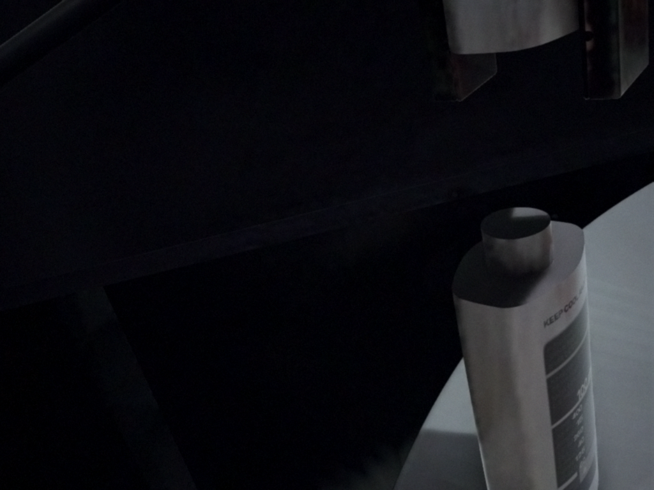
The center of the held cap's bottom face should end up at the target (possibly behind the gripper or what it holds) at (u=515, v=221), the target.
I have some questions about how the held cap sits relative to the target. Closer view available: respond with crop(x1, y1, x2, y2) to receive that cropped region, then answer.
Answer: crop(254, 0, 654, 400)
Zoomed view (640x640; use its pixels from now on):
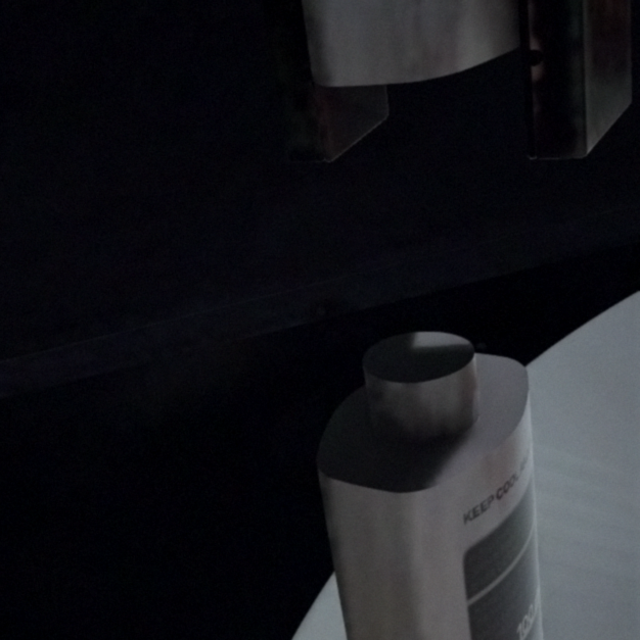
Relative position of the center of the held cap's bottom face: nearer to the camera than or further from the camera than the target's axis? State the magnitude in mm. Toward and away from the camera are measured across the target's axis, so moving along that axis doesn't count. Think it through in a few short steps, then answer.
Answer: Leading end at [446, 34], target at [417, 354]
Gap along the axis ≈ 51.3 mm
Pushed straight on, it lands at [473, 356]
Its miss has a component of 7.2 px nearer to the camera
Scale that way ≈ 2.89 px/mm
Offset = 7.2 / 2.89 = 2.5 mm
So: 2.5 mm nearer
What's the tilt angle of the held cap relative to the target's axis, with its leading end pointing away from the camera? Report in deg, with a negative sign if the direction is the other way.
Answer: 0
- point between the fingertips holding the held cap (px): [452, 140]
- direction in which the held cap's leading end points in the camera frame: [0.24, 0.86, 0.46]
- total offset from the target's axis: 9.0 mm
